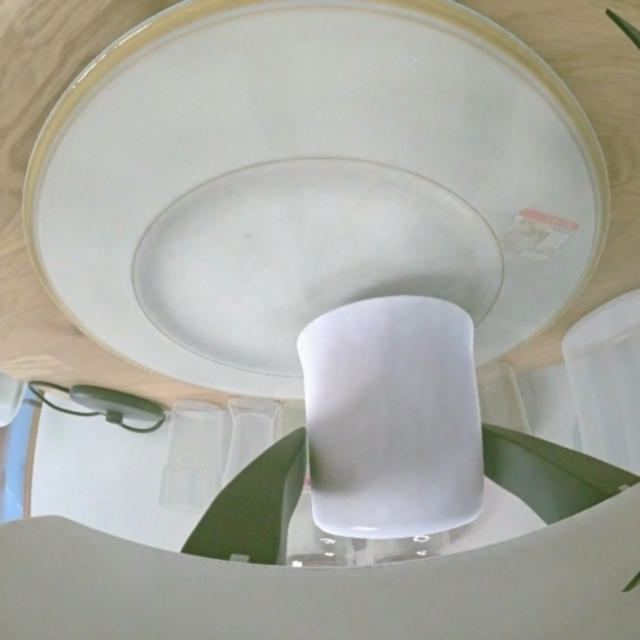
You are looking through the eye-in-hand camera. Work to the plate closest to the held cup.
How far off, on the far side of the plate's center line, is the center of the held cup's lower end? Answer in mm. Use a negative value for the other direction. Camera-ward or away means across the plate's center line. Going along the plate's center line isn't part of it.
9.6

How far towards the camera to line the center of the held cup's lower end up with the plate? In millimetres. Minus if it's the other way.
9.6

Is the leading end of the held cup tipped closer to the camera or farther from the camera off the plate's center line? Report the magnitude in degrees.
1 degree farther

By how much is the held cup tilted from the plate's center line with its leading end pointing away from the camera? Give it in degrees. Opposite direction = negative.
1
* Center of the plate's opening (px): [317, 335]
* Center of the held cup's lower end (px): [386, 343]
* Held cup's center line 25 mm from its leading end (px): [391, 394]
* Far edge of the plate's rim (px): [337, 399]
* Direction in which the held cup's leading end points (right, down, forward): [-0.01, -0.87, 0.49]
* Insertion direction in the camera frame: [-0.02, -0.88, 0.48]
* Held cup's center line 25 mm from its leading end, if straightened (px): [391, 394]
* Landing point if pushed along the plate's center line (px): [385, 339]
